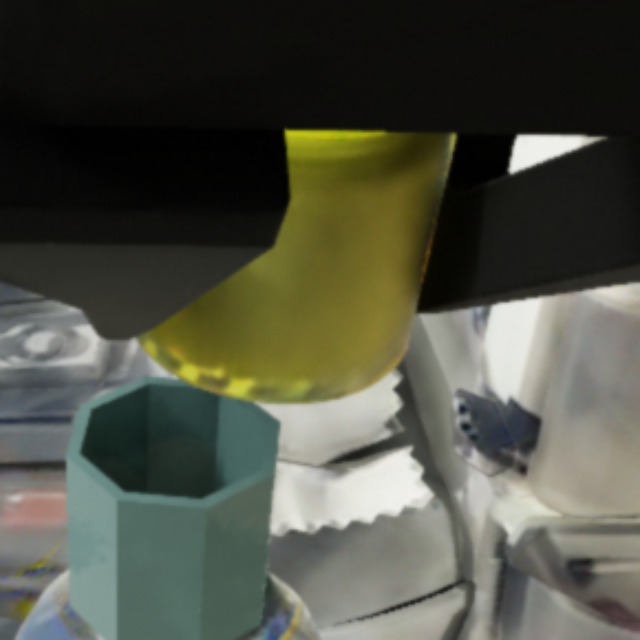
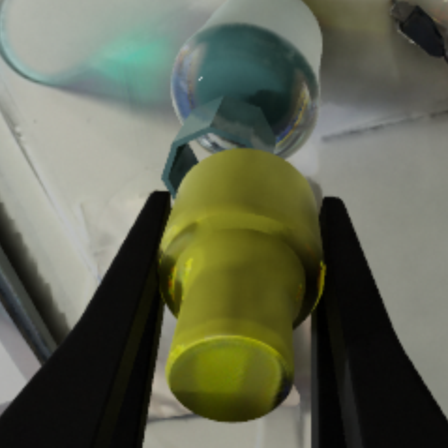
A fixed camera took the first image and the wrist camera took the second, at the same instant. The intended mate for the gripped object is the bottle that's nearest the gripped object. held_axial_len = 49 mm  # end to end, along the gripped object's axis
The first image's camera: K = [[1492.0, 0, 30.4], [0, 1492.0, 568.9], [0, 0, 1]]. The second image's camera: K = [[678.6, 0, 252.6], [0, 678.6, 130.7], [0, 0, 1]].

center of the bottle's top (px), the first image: (174, 438)
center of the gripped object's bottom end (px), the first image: (263, 327)
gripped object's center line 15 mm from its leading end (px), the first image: (285, 190)
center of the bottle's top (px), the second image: (214, 177)
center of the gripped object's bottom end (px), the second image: (245, 213)
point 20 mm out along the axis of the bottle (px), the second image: (197, 220)
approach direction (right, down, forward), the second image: [0.11, -0.35, 0.93]
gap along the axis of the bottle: 14 mm
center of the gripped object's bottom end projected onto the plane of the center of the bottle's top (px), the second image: (253, 184)
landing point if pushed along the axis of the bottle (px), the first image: (254, 436)
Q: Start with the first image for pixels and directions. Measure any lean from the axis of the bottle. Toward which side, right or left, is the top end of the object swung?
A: right
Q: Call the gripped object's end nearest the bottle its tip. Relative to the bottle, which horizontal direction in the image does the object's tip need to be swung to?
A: Right
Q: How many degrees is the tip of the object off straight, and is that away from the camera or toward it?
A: 2°, toward the camera
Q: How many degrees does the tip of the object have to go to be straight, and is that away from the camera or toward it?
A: 2°, away from the camera
